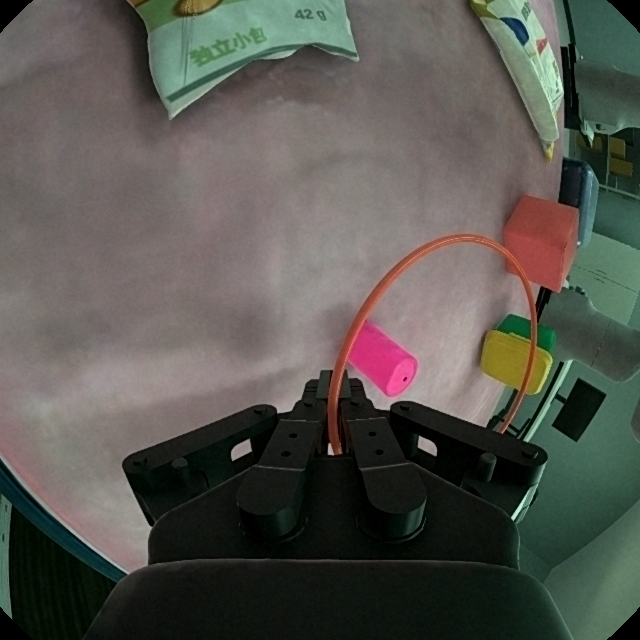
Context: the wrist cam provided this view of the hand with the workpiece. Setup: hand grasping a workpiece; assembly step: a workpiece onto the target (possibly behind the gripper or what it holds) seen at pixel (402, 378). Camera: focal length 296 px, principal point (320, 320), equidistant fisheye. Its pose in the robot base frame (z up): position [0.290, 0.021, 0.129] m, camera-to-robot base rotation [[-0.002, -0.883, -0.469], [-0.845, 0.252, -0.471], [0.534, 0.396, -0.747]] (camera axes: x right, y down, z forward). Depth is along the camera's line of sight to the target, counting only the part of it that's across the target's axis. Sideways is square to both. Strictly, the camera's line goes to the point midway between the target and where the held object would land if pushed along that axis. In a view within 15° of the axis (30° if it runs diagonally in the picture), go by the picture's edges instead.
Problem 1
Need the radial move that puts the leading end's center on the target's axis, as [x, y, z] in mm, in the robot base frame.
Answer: [-16.1, 6.2, 0.0]
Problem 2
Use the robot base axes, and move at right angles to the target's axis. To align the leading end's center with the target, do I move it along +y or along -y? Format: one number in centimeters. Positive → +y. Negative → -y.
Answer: 0.62
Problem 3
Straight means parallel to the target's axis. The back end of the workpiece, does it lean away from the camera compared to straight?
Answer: No
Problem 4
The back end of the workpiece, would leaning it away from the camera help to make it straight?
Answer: Yes
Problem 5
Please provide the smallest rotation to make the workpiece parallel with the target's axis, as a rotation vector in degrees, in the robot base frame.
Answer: [12, -15, 0]
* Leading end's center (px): (459, 380)
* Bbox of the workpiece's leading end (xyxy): [326, 234, 533, 495]
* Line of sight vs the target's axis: 61 degrees
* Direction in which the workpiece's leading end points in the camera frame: [-0.33, -0.20, 0.92]
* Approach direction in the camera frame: [-0.53, -0.40, 0.75]
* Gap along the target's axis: 3.25 cm
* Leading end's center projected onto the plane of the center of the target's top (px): (414, 351)
